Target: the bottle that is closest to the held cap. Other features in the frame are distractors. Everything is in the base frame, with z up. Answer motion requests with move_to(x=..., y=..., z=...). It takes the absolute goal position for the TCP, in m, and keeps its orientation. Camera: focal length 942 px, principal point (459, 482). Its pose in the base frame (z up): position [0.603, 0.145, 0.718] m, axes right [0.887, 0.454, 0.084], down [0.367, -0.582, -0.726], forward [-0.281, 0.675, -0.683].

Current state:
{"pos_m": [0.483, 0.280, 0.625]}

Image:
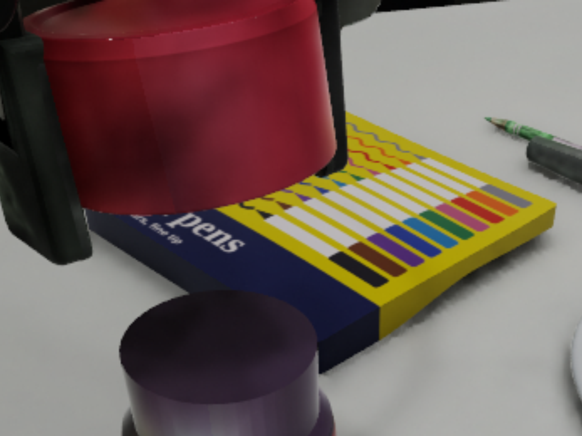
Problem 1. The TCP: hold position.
move_to(x=0.483, y=0.280, z=0.625)
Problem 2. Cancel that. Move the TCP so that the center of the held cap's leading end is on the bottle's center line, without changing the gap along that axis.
move_to(x=0.483, y=0.279, z=0.625)
